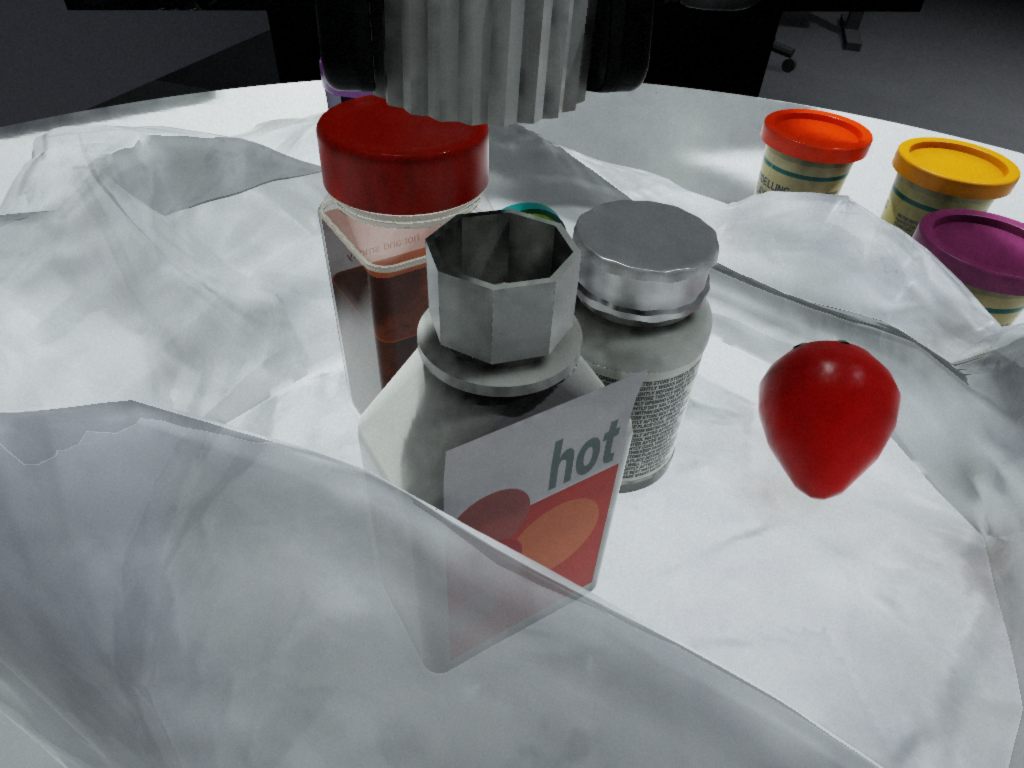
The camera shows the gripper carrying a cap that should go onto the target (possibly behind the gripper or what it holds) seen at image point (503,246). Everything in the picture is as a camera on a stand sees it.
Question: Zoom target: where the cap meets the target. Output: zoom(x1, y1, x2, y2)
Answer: zoom(290, 0, 720, 430)
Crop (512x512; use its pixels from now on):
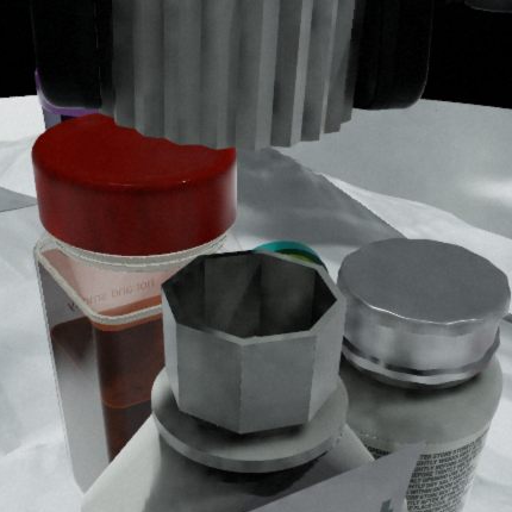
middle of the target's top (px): (254, 293)
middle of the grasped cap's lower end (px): (223, 98)
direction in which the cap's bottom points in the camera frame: [-0.07, 0.73, 0.68]
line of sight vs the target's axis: 59°
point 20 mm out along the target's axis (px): (259, 158)
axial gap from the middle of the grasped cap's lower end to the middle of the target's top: 26.6 mm
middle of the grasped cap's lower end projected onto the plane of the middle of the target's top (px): (222, 284)
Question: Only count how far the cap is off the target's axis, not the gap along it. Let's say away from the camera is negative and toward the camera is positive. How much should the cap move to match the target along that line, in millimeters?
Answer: +2.2 mm
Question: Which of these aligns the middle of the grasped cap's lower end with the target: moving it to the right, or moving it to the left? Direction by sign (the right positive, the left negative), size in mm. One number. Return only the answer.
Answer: 4.8
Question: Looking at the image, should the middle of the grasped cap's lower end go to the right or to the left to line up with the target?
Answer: right
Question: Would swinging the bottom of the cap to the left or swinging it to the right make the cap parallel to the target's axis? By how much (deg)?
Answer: right, 2°
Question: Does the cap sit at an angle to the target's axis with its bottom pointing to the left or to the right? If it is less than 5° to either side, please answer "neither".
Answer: neither
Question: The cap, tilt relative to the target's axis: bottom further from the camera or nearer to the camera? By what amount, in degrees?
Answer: 0°
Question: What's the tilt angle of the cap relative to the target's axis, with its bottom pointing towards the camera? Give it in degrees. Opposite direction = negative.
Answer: 0
